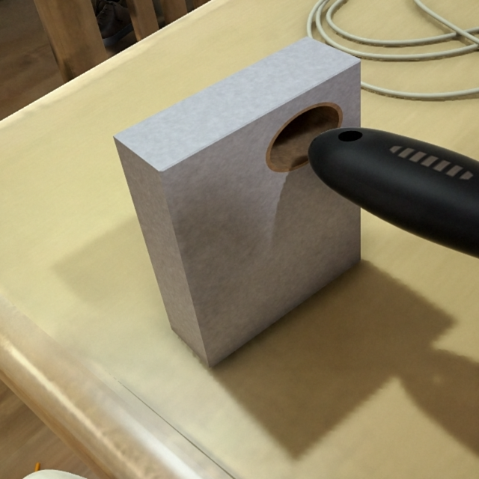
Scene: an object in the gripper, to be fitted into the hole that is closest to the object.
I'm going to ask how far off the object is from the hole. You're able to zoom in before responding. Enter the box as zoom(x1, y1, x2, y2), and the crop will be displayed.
zoom(189, 40, 479, 330)
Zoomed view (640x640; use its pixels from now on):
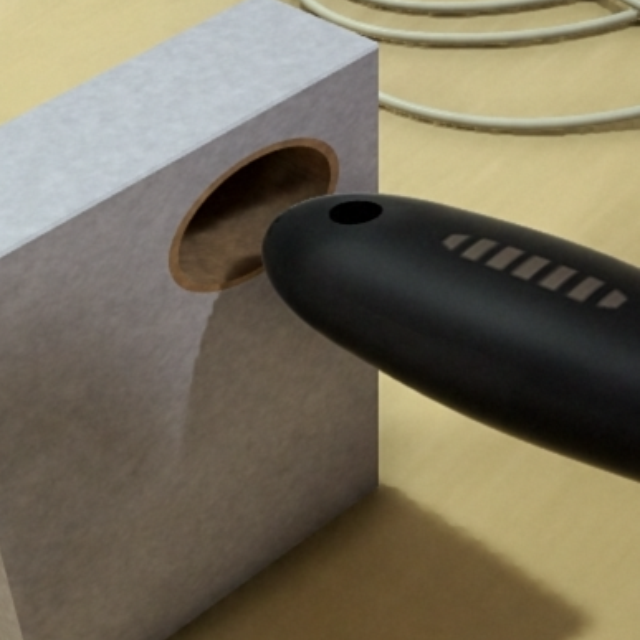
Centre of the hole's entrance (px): [256, 215]
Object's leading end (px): [277, 226]
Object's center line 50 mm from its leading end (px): [592, 354]
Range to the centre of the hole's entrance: 21.2 cm
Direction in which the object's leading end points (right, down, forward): [-0.68, -0.40, 0.61]
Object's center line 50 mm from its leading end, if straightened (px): [566, 389]
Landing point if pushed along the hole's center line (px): [259, 216]
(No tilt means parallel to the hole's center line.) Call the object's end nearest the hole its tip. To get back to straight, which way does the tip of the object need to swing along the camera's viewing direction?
Away from the camera
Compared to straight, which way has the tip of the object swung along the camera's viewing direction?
Toward the camera
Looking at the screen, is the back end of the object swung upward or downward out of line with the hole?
upward
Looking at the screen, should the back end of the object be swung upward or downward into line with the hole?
downward
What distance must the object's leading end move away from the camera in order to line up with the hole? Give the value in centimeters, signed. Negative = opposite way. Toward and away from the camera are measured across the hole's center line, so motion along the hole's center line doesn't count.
-0.1
